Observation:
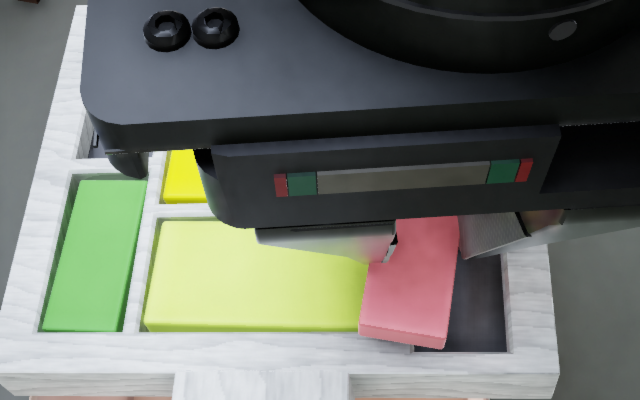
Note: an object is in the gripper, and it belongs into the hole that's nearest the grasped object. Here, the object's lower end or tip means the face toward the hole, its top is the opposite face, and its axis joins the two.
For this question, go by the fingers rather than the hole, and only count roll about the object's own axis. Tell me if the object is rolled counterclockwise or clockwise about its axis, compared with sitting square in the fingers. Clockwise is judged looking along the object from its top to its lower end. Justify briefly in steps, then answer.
Across its lower end, its midline runs from (372, 249) to (454, 262)
Square in the fingers, that would run from (372, 258) to (454, 253)
So it's rolled about 14° clockwise
Answer: clockwise
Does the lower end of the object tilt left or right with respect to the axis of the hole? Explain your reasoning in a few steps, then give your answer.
Lower end at (413, 256)
10 mm back along its center line: (416, 237)
If it were straight, that would be at (412, 235)
The difference has a component of 4.1 px right
At about 4.53 px/mm, that's 4.1 / 4.53 = 0.9 mm
Its top leans asin(0.9 / 10) = 5° that way, so its lower end points left
Answer: left
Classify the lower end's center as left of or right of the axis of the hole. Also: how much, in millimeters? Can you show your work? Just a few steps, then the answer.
Lower end at (413, 256), hole at (457, 260)
Gap along the axis ≈ 5.3 mm
Pushed straight in, it lands at (414, 266)
Its miss has a component of 43.6 px left
Scale that way ≈ 4.27 px/mm
Offset = 43.6 / 4.27 = 10.2 mm
Answer: left, 10.2 mm
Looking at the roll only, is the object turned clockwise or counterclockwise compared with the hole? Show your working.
Across its lower end, its midline runs from (372, 249) to (454, 262)
Matched to the hole, that would run from (372, 255) to (455, 257)
So it's rolled about 8° clockwise
Answer: clockwise
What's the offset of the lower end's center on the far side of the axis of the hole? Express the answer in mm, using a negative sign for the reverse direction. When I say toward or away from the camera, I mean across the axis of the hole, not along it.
-1.7
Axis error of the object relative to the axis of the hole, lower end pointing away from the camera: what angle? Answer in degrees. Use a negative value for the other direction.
2
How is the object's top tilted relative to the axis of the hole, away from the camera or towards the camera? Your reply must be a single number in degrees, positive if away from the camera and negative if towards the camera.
-2
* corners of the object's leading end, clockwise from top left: (387, 171), (465, 183), (443, 351), (357, 336)
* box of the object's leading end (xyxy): [357, 171, 465, 351]
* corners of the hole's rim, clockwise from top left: (409, 178), (499, 176), (512, 352), (411, 352)
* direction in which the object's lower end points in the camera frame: [0.03, 0.48, 0.87]
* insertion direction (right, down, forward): [0.11, 0.51, 0.85]
